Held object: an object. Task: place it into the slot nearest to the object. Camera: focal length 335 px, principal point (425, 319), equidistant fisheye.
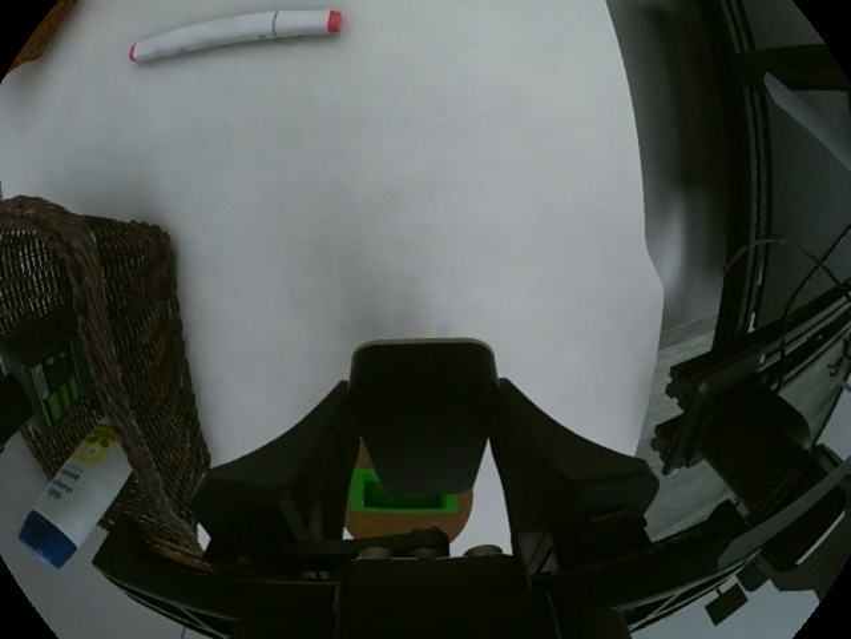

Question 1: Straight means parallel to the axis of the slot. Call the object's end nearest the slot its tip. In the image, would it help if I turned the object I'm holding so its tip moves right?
No
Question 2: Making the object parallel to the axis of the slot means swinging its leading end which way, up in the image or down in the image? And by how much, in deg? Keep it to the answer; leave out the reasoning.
5 degrees up
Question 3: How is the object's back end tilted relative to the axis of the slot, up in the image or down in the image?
Up
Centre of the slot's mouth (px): (404, 491)
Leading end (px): (427, 481)
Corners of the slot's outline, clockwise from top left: (362, 473), (445, 474), (447, 508), (361, 507)
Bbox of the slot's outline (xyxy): [361, 473, 447, 508]
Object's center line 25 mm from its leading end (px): (427, 465)
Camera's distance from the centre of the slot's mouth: 22.7 cm
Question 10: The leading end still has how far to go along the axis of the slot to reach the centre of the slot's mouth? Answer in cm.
Hard to tell from nearly end-on: roughly 1.40 to 3.80 cm. A side view would settle it.
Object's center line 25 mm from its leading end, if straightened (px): (433, 469)
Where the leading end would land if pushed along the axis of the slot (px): (422, 492)
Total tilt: 9 degrees
